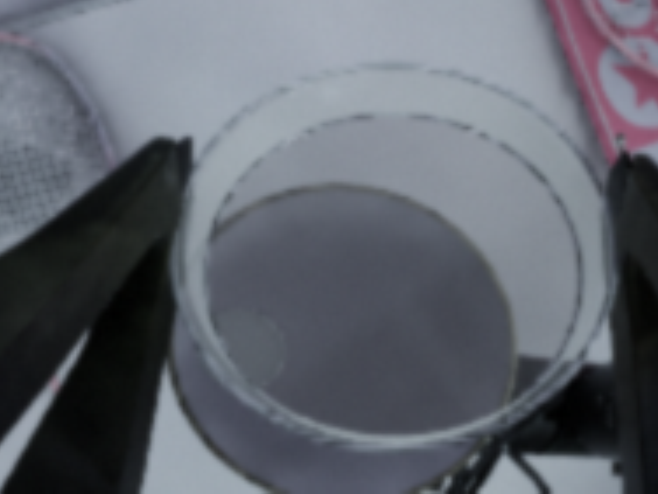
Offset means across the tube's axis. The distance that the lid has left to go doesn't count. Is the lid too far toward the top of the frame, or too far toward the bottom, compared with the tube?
Too far toward the top
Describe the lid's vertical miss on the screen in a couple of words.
Too far up
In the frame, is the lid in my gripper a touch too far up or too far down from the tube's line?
up
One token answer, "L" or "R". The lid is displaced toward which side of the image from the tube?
R
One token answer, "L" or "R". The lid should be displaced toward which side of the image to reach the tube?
L
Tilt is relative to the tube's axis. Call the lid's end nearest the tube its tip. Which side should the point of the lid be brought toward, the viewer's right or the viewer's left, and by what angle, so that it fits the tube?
The viewer's left, 14°
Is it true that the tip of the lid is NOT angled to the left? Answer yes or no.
yes
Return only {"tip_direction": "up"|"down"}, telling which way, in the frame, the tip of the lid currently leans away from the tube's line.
{"tip_direction": "down"}
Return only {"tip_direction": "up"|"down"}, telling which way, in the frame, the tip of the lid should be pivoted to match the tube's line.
{"tip_direction": "up"}
